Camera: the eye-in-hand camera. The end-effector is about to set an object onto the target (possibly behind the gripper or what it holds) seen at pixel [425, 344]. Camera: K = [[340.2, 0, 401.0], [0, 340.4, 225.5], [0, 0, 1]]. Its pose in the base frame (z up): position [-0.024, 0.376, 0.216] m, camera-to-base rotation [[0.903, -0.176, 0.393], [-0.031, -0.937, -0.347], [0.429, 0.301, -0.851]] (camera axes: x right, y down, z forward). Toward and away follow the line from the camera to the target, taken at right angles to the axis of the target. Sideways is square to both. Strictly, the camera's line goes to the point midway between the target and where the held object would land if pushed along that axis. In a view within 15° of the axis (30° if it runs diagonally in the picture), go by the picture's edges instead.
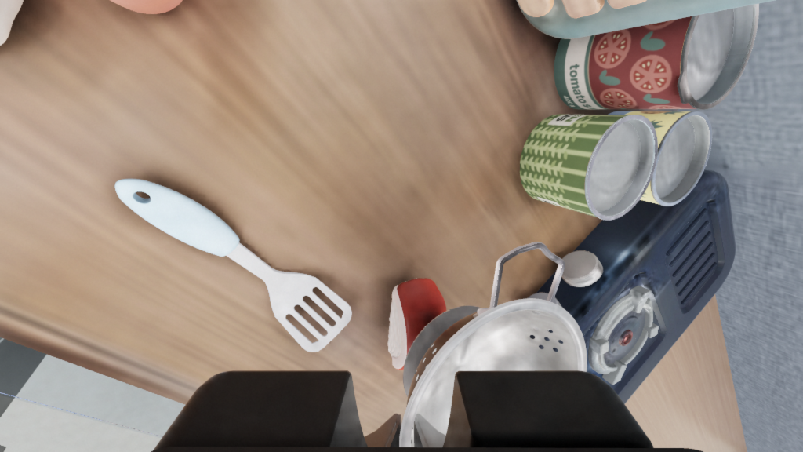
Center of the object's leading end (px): [454, 359]

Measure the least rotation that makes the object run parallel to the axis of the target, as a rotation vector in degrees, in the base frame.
[6, 0, 0]

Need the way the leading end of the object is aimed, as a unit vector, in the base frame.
[0.00, -0.10, -0.99]
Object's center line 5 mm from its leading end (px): [460, 365]
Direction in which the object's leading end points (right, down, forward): [-0.42, -0.20, 0.88]

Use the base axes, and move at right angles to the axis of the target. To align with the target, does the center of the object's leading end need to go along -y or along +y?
-y
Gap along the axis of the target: 23 mm
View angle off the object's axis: 47°

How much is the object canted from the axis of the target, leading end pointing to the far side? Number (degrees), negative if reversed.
5

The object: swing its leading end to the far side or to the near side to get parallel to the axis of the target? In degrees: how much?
5° to the near side
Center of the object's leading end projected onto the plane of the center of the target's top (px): [432, 334]

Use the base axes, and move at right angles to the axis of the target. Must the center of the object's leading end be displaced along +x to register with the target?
No

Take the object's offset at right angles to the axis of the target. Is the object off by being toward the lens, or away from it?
Toward the lens, 2 mm.

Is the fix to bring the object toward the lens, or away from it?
Away from the lens, 2 mm.
